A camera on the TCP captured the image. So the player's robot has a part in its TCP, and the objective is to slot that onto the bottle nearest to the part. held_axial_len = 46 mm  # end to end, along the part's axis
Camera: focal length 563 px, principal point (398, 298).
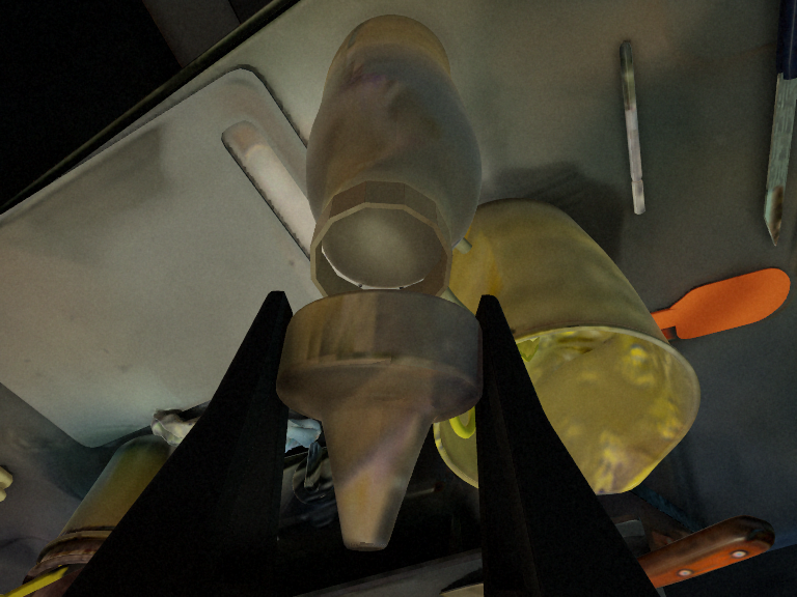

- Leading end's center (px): (384, 332)
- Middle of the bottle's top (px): (380, 267)
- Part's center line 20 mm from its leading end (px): (382, 416)
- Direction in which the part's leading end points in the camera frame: [0.01, -0.85, 0.52]
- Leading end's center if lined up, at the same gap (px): (377, 332)
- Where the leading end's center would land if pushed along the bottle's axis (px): (386, 266)
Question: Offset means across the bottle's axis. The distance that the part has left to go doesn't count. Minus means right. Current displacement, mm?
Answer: -2 mm
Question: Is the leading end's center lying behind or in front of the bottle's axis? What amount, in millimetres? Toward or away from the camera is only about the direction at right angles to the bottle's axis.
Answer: 0 mm
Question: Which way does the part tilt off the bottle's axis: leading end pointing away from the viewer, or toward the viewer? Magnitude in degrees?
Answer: 23° toward
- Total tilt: 23°
